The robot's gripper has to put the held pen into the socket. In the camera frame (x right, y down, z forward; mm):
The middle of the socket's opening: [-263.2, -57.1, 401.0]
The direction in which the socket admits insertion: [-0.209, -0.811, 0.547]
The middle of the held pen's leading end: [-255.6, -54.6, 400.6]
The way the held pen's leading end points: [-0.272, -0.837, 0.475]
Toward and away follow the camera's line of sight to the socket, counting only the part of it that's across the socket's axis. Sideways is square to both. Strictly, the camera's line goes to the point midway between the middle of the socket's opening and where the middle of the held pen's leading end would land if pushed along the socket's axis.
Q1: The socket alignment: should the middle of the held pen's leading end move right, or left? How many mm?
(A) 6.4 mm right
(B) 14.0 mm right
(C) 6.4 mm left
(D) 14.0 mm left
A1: C

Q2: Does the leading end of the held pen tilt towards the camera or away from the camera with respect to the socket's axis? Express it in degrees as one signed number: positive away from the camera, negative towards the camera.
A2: -1

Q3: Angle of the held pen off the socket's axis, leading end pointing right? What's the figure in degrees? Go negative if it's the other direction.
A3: -5
